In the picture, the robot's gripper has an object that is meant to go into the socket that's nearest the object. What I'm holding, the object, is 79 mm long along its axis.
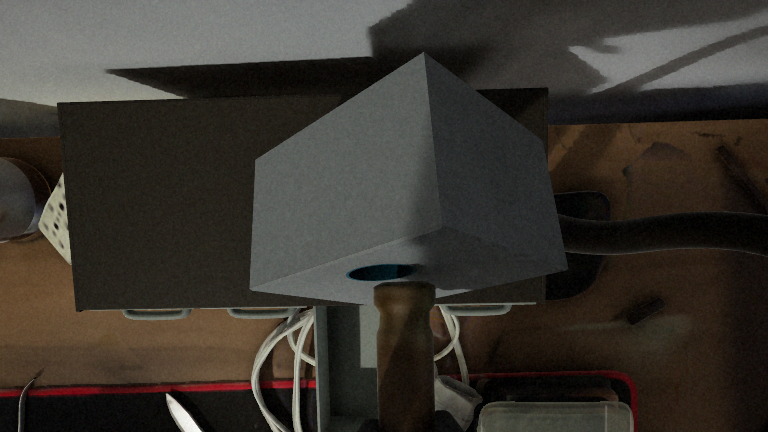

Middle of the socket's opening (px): (381, 273)
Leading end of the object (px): (403, 281)
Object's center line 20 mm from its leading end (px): (408, 369)
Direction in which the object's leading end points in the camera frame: [-0.05, -0.98, 0.17]
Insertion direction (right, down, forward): [-0.06, -0.93, 0.35]
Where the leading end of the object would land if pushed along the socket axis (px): (403, 269)
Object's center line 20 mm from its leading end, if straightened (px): (410, 370)
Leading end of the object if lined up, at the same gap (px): (381, 284)
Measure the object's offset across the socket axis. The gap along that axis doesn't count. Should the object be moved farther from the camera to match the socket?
Yes
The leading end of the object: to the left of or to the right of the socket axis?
Right
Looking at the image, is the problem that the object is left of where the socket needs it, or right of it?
It's right of it.
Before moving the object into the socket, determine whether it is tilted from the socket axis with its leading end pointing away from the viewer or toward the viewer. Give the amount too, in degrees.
11 degrees toward
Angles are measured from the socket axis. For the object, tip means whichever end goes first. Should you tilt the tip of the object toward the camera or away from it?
away
